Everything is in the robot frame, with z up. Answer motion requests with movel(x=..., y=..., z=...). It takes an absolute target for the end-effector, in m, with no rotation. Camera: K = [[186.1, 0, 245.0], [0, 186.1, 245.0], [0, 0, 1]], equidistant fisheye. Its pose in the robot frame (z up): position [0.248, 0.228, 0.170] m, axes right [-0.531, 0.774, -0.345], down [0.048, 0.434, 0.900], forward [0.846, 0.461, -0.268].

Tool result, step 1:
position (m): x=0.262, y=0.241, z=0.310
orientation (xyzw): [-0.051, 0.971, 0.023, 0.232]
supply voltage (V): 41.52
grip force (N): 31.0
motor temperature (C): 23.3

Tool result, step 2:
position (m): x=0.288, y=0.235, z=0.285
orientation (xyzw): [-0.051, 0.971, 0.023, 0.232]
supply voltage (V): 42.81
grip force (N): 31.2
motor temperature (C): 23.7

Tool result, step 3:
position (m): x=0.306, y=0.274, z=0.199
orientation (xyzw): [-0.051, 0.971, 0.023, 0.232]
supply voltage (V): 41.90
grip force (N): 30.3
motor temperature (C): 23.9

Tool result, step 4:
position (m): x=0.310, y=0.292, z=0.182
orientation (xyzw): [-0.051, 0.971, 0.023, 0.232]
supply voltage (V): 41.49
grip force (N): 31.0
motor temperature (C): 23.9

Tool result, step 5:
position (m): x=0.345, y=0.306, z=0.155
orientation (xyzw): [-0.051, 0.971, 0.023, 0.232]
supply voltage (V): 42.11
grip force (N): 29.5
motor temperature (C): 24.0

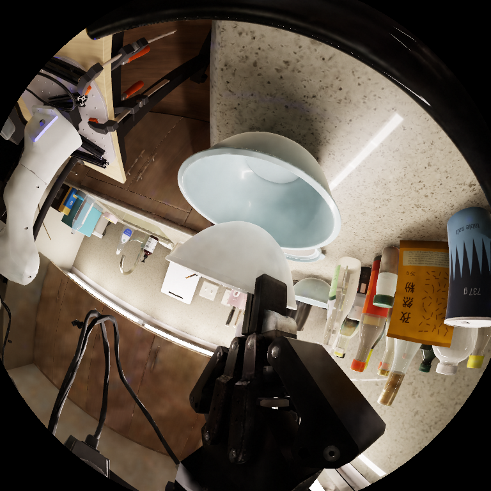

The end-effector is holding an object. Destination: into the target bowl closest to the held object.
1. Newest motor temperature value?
24.0 C
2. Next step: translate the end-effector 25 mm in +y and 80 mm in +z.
movel(x=0.345, y=0.331, z=0.235)
